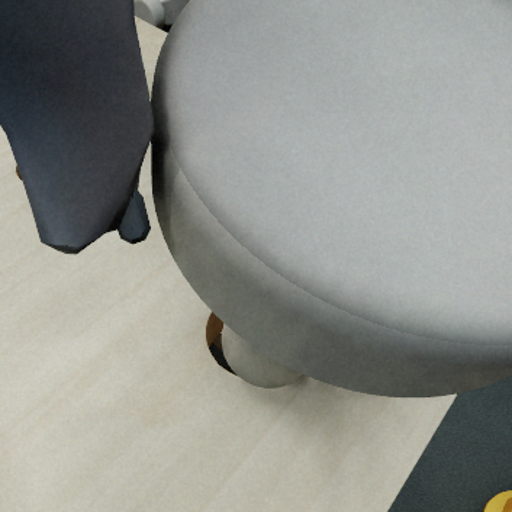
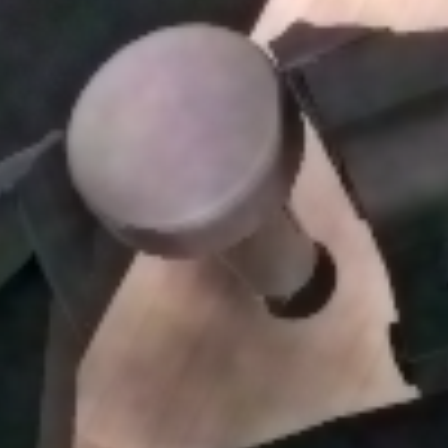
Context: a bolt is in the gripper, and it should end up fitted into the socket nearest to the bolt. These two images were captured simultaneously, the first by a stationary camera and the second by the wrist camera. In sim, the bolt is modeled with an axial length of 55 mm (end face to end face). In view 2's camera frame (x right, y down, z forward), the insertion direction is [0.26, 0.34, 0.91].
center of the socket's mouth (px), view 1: (253, 332)
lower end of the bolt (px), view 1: (266, 342)
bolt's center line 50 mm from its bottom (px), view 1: (389, 137)
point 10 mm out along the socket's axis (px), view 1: (259, 302)
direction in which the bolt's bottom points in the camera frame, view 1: [-0.08, 0.50, 0.86]
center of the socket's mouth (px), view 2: (294, 277)
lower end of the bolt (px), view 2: (278, 261)
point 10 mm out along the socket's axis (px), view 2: (284, 265)
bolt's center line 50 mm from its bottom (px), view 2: (182, 136)
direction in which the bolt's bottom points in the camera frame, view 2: [0.35, 0.46, 0.82]
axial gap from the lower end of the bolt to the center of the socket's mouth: 2.7 mm
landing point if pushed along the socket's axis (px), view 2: (281, 264)
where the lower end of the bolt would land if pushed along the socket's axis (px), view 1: (264, 349)

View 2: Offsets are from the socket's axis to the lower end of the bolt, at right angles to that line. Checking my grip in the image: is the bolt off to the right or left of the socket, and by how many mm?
Left, 2.3 mm

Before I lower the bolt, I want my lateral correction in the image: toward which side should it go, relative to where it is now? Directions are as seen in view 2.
The right.

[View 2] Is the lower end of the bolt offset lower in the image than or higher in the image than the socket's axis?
higher

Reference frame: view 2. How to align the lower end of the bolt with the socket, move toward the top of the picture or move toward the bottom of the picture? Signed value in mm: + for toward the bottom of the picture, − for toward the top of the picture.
2.5

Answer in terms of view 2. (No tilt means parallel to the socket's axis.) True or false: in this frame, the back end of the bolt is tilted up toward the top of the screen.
True

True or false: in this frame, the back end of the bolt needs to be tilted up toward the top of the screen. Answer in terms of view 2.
False

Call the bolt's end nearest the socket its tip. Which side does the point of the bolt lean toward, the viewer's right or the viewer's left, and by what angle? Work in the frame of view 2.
The viewer's right, 6°
